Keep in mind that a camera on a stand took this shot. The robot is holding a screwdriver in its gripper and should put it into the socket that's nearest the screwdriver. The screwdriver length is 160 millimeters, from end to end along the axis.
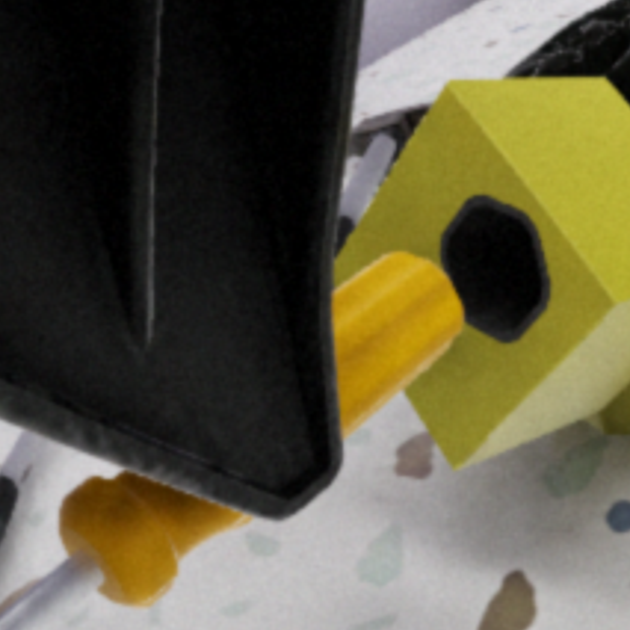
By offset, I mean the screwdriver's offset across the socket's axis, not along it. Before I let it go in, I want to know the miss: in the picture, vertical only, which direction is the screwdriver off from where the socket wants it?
Down
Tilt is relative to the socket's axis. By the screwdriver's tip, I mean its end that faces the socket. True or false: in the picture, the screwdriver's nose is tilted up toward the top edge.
True
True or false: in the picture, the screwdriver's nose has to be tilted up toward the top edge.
False
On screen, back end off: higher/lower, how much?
Lower, 18°
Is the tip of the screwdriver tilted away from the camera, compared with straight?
Yes
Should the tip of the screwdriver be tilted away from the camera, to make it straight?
No
